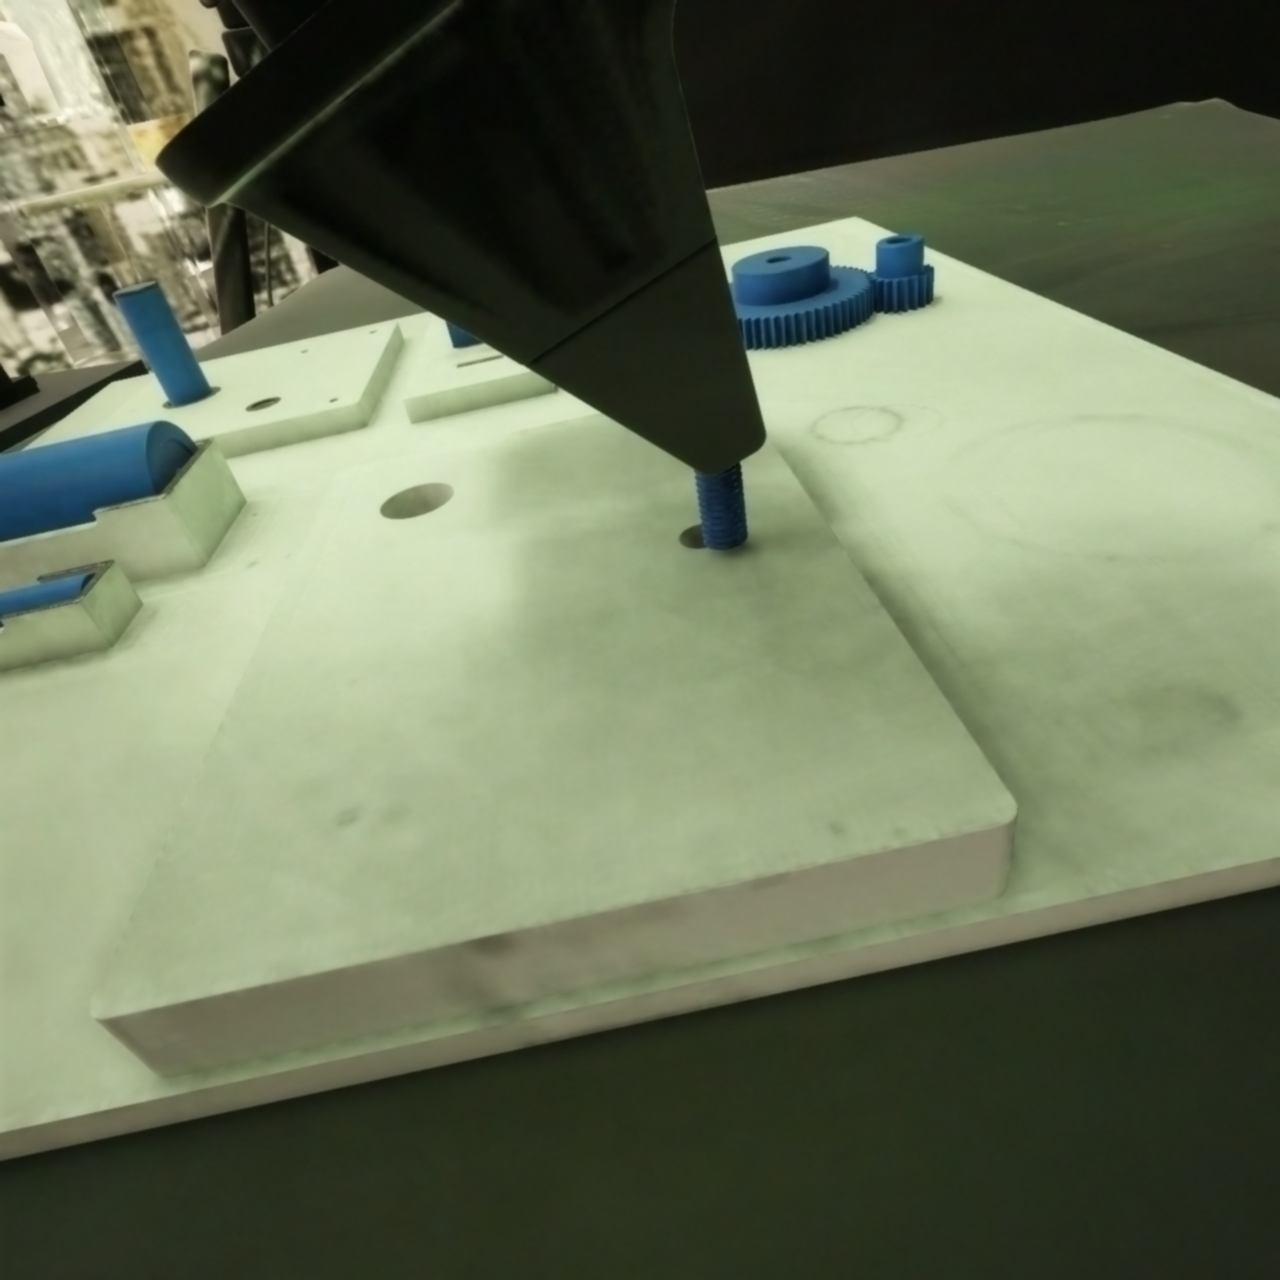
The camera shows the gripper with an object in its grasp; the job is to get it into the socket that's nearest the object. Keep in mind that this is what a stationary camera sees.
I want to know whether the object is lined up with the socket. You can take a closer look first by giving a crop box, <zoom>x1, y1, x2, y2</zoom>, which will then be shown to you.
<zoom>620, 440, 800, 620</zoom>
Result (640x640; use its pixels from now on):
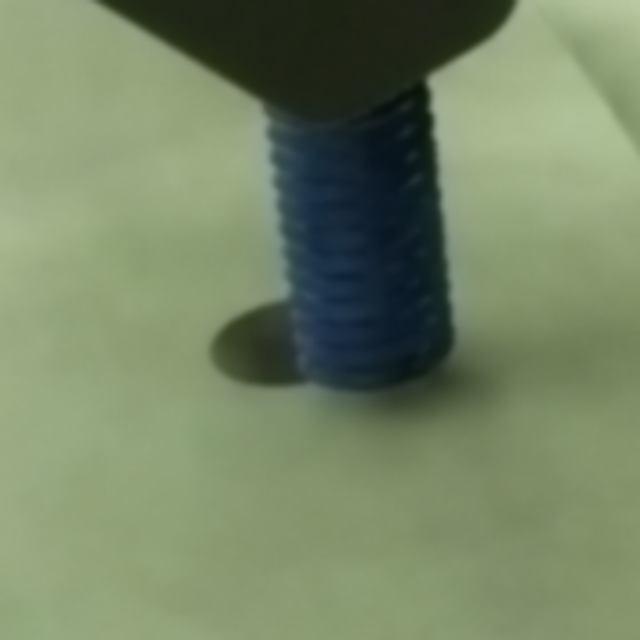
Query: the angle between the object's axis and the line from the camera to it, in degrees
60
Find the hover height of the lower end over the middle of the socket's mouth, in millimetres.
1.5
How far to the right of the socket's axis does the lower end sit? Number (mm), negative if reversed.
+3.8
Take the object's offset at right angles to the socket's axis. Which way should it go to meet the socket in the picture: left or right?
Left
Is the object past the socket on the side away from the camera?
No
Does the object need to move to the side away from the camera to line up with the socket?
Yes
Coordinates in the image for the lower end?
(376, 351)
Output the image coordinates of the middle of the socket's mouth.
(297, 338)
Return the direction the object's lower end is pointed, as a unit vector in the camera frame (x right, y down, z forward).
[0.16, 0.80, 0.58]
